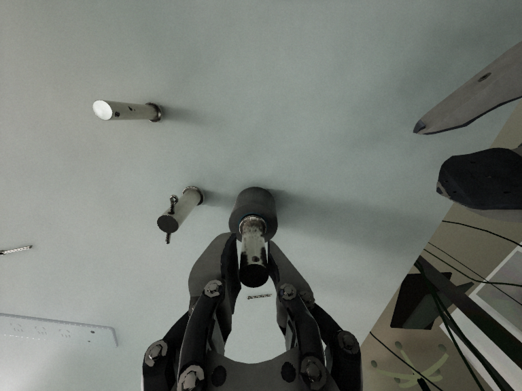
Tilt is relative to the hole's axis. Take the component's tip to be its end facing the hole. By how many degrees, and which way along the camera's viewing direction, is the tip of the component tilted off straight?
4.8° away from the camera
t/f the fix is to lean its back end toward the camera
false
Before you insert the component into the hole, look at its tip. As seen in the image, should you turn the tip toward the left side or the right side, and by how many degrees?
The right side, 3.8 degrees
